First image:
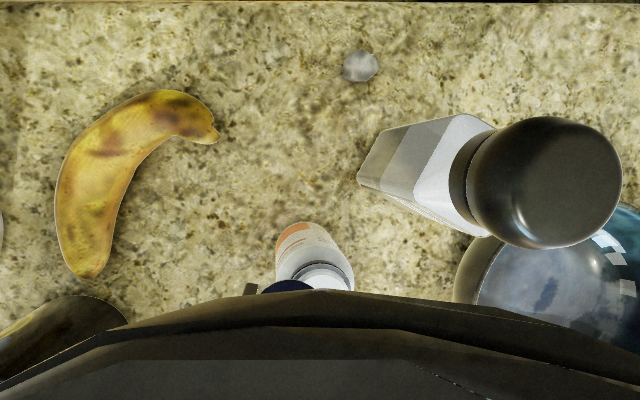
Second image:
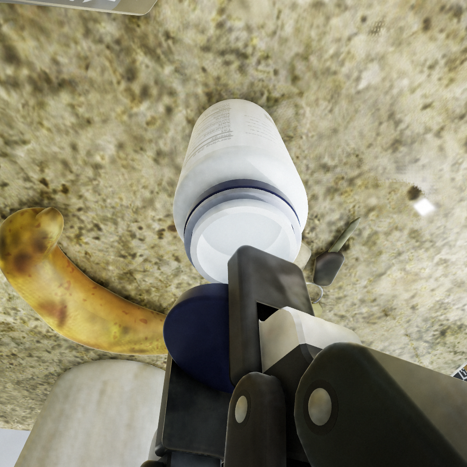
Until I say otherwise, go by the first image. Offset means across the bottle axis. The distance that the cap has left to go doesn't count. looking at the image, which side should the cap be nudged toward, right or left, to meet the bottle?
right

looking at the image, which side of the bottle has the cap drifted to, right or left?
left

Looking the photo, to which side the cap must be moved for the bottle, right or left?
Right

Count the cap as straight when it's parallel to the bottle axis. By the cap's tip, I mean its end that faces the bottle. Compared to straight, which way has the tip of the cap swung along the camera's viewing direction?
Away from the camera

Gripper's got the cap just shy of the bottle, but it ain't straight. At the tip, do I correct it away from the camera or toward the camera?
Toward

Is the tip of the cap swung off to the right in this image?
No.

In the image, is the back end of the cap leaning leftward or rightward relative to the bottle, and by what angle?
Rightward, 4°
